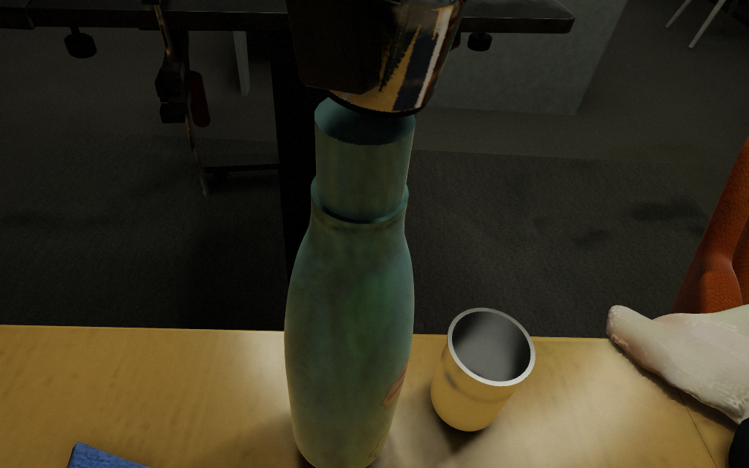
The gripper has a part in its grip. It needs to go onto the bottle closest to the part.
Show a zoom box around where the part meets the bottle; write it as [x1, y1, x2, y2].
[280, 0, 490, 210]
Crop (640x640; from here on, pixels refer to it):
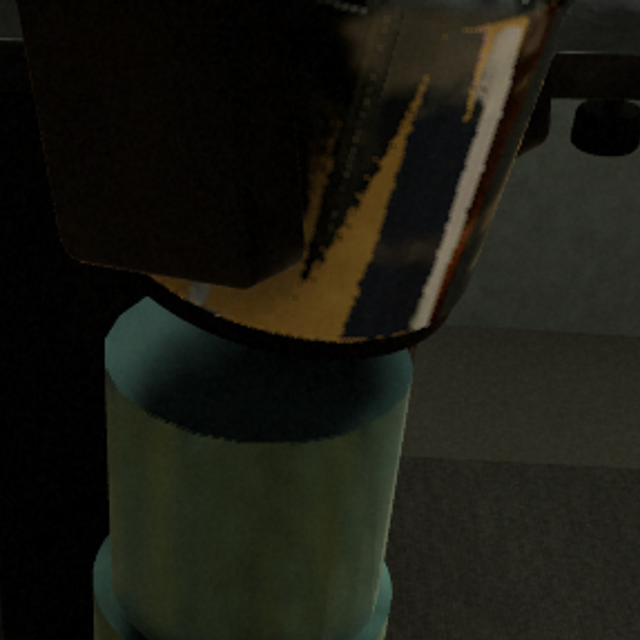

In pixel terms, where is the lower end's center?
(281, 246)

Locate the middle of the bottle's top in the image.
(259, 352)

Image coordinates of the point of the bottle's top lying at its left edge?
(102, 337)

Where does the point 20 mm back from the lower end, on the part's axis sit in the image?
(327, 47)

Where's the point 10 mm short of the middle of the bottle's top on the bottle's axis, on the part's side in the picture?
(266, 262)

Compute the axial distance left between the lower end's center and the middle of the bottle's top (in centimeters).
1.06 cm

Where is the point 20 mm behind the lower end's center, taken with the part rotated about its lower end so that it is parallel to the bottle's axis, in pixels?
(299, 35)

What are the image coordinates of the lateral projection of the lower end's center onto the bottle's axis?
(266, 256)

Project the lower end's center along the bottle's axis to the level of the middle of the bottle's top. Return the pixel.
(273, 341)

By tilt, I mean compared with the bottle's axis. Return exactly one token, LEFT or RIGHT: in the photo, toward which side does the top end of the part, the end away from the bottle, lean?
RIGHT

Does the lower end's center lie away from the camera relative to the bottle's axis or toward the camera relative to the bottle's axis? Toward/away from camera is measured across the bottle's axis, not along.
away

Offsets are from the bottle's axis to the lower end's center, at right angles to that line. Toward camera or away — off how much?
2.4 mm away from the camera.

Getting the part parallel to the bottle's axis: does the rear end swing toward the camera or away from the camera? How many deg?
away, 4.9°
